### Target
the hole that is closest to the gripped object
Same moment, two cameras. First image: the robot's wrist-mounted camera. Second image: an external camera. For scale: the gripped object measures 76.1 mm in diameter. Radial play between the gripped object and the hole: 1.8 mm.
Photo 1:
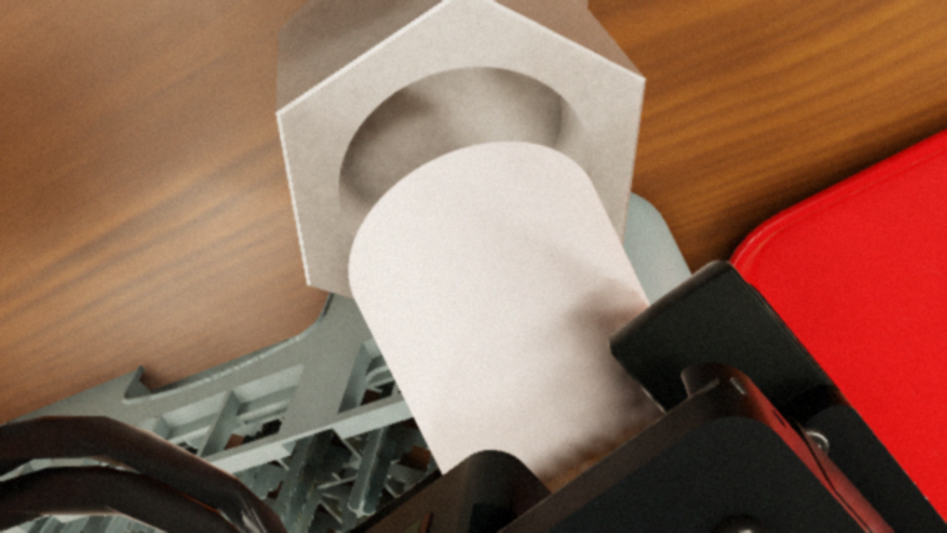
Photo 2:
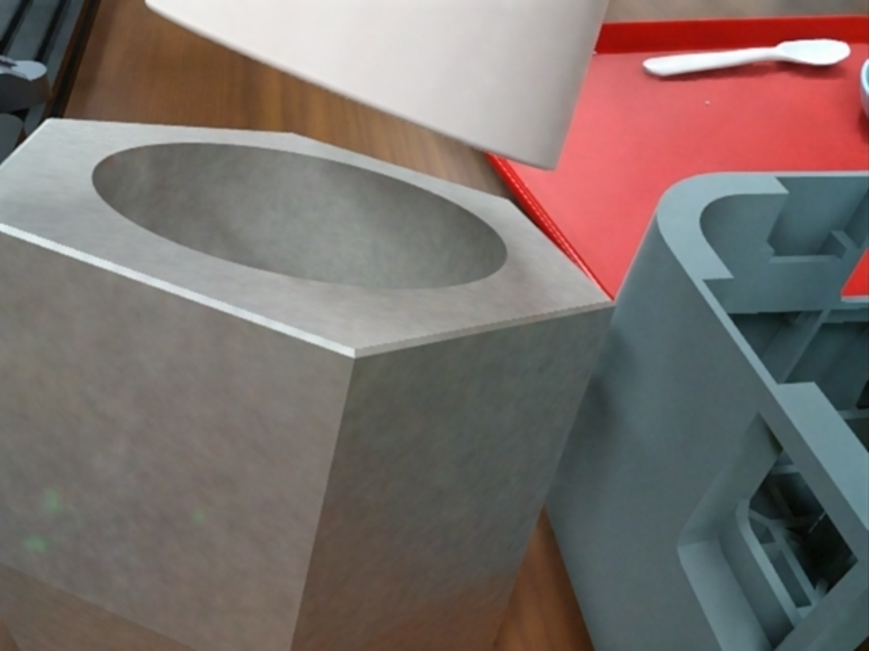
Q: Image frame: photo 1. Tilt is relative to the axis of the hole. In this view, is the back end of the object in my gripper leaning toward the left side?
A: No

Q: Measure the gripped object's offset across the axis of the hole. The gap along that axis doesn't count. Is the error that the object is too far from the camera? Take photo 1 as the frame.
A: Yes

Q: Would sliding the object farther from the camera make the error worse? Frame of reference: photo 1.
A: Yes

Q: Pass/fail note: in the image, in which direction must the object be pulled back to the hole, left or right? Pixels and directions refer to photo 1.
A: Right

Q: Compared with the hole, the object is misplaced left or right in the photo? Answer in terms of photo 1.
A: Left

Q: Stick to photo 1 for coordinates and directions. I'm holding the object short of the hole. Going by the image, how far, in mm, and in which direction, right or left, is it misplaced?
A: 3.2 mm, left

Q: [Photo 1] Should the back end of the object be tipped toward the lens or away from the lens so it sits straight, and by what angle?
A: Toward the lens, 8°
